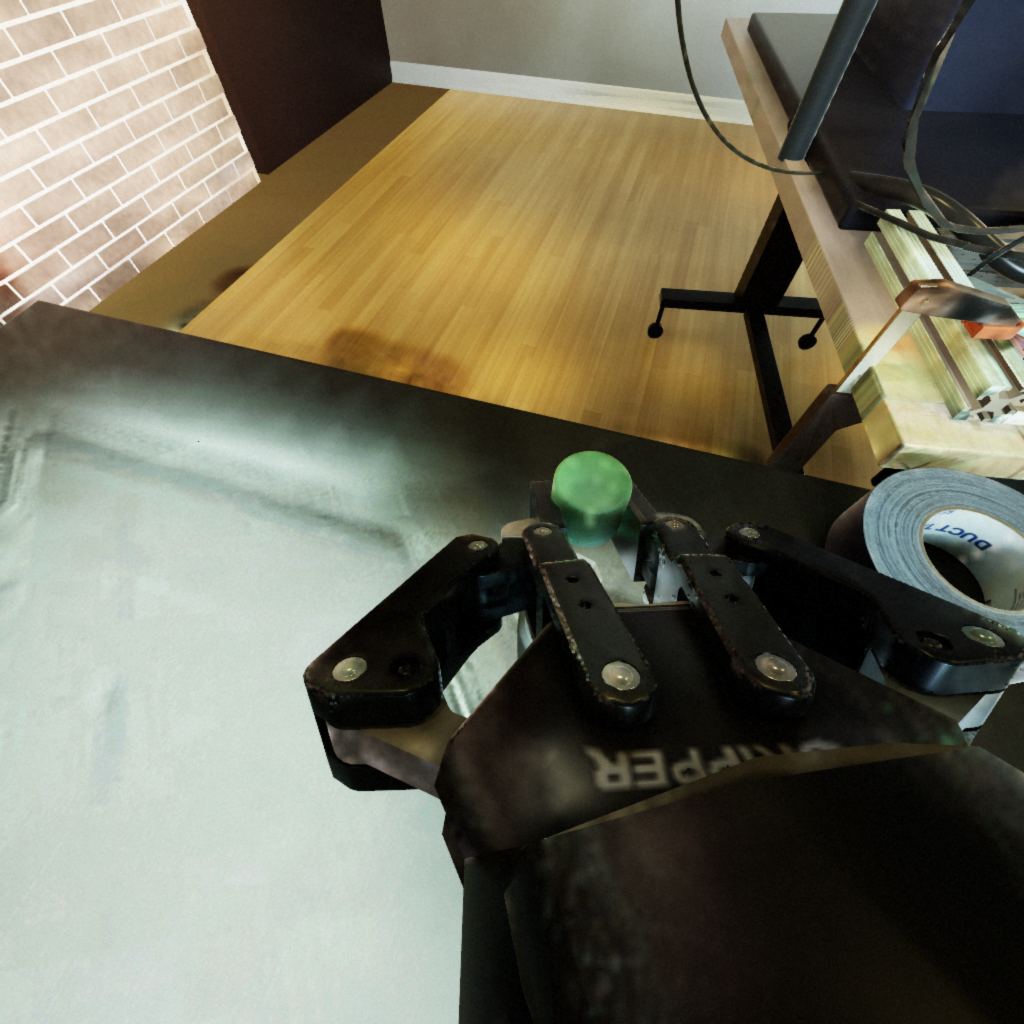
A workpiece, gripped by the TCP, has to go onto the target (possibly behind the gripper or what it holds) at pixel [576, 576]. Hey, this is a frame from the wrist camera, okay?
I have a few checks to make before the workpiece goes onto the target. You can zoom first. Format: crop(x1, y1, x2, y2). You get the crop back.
crop(470, 450, 680, 660)
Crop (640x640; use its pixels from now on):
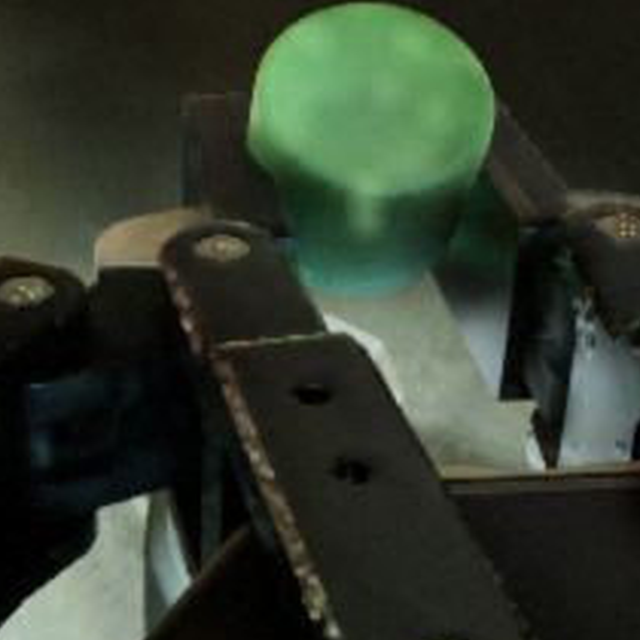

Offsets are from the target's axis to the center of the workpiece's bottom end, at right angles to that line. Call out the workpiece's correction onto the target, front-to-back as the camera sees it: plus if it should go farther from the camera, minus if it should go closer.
-10 mm

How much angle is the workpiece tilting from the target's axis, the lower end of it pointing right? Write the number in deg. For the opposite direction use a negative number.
0

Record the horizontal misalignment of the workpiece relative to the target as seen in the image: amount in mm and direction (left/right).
3 mm left

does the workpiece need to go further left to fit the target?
no

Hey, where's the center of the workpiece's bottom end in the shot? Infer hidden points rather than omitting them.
[346, 204]

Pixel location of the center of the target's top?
[324, 385]

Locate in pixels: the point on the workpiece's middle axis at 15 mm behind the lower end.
[365, 132]

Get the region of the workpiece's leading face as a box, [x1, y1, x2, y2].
[241, 117, 452, 297]

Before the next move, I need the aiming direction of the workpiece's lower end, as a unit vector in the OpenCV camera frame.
[0.00, 0.52, 0.85]

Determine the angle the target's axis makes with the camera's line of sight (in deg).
24

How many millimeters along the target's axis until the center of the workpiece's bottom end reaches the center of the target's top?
30 mm

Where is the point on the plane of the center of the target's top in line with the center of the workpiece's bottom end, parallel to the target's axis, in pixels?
[317, 315]
